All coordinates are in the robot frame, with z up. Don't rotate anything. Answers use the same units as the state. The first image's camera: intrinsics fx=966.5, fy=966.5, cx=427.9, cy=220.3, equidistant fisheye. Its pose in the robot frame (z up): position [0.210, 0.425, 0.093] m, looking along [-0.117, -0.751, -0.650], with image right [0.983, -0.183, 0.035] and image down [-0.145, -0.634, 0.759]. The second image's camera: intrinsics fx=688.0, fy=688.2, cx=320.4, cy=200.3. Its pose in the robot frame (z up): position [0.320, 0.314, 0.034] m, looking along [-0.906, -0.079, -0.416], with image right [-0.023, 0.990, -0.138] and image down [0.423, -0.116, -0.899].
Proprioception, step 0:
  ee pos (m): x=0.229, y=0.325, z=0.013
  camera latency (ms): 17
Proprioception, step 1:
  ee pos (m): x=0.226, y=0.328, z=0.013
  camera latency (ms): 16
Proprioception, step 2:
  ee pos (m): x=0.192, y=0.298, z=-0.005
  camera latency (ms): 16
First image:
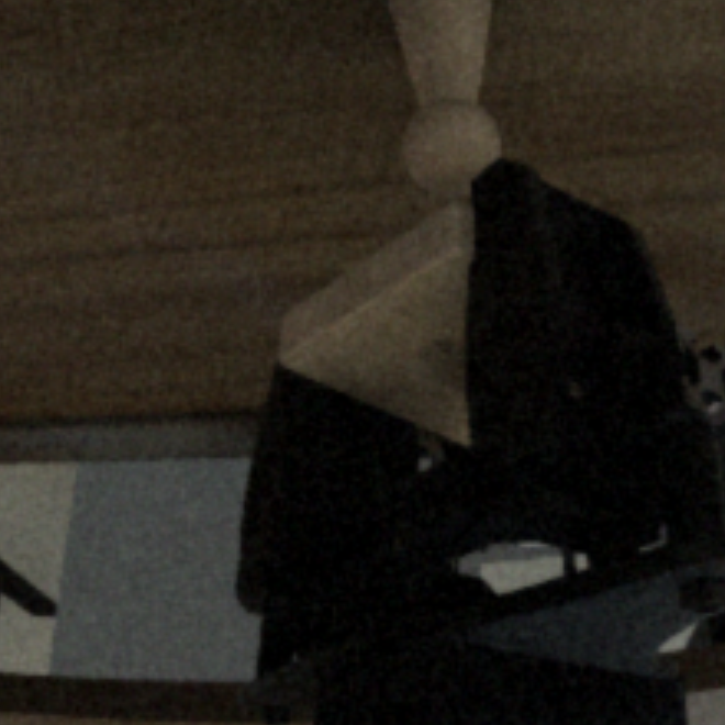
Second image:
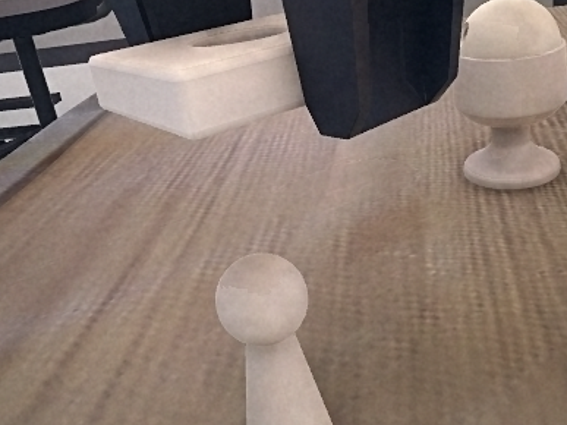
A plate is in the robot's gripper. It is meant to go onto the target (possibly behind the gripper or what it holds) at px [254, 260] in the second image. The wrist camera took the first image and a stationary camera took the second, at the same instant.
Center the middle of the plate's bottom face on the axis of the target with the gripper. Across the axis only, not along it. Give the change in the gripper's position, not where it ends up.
x=-0.001, y=-0.006, z=0.000
